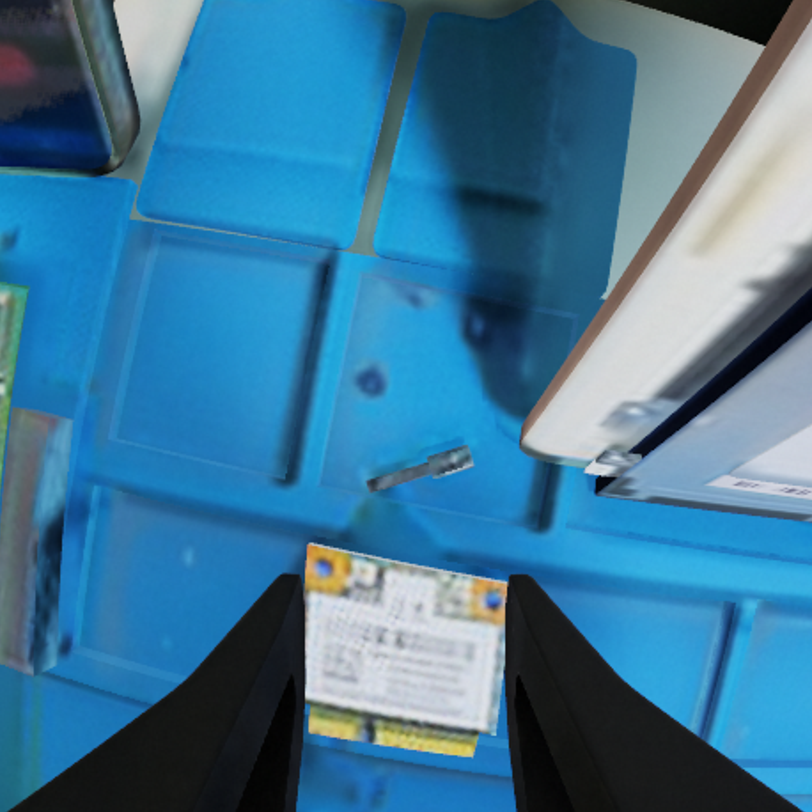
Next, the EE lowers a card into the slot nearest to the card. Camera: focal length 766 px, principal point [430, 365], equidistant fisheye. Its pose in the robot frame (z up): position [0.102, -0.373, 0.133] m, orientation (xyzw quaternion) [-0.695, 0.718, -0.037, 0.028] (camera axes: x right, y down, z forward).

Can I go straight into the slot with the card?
Not yet. Swing the card's tail end 4° further from the camera, pivoting on its leading end. Then slide it straight in.

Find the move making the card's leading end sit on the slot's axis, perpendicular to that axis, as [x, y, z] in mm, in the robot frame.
[-0.3, 0.5, 0.0]

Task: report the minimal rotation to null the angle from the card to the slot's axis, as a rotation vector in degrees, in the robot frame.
[-1, -4, 0]

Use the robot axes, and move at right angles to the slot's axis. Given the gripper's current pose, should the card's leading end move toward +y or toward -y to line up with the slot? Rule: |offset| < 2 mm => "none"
none

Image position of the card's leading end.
[400, 651]

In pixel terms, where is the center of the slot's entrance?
[398, 645]

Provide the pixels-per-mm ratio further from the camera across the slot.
5.9

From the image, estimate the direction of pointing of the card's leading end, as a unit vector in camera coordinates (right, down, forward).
[-0.02, 0.16, 0.99]

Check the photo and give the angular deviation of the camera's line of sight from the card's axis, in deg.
12

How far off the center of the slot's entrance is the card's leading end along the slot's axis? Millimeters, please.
4.9 mm

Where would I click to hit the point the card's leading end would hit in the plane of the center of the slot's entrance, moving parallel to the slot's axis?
[401, 643]
